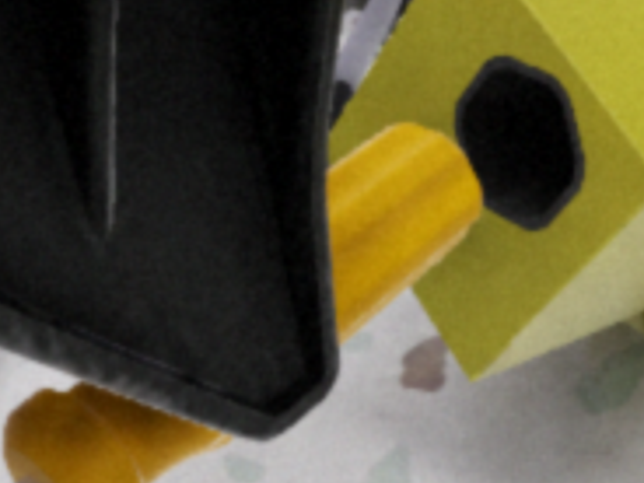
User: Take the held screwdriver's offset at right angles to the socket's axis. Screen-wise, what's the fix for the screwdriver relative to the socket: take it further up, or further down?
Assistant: Take it further up on the screen.
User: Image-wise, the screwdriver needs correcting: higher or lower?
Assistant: Higher
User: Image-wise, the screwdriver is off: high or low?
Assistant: Low
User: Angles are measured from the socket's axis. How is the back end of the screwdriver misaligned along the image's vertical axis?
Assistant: Tilted down
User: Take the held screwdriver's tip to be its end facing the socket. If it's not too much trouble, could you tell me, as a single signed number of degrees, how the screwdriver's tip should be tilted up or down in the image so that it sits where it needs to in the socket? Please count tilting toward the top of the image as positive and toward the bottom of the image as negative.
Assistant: -17.9°
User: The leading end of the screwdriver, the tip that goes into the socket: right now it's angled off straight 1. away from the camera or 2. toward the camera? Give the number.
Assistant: 1
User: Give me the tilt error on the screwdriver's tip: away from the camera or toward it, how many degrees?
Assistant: Away from the camera, 2.8°
